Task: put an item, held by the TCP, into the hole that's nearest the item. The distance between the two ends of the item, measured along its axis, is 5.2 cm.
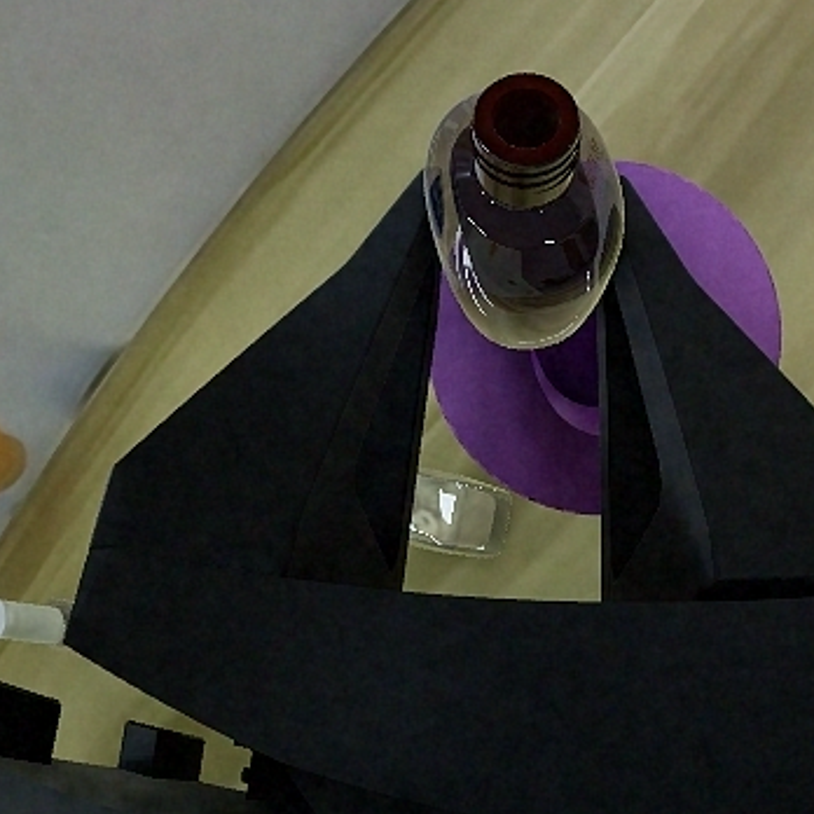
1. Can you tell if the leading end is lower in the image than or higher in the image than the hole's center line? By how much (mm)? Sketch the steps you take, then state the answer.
Leading end at (520, 263), hole at (608, 342)
Gap along the axis ≈ 7.0 mm
Pushed straight in, it lands at (521, 263)
Its miss has a component of 78.8 px toward the top of the picture
Scale that way ≈ 5.39 px/mm
Offset = 78.8 / 5.39 = 14.6 mm
Answer: 14.6 mm higher
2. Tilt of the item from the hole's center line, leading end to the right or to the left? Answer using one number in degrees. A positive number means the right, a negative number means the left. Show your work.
Leading end at (520, 263)
50 mm back along its center line: (525, 126)
If it were straight, that would be at (511, 258)
The difference has a component of 14.6 px to the right
At about 8.97 px/mm, that's 14.6 / 8.97 = 1.6 mm
Its tail end leans asin(1.6 / 50) = 2° that way, so its leading end points to the left
Answer: -2
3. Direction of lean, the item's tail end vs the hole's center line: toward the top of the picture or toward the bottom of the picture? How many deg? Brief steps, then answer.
Leading end at (520, 263)
50 mm back along its center line: (525, 126)
If it were straight, that would be at (511, 258)
The difference has a component of 134.2 px toward the top of the picture
At about 8.91 px/mm, that's 134.2 / 8.91 = 15.1 mm
Its tail end leans asin(15.1 / 50) = 18° that way, so its leading end points toward the bottom of the picture
Answer: 18° up
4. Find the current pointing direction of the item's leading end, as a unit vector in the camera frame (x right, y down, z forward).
[0.03, 0.31, 0.95]
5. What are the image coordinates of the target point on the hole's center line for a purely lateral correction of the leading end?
(612, 345)
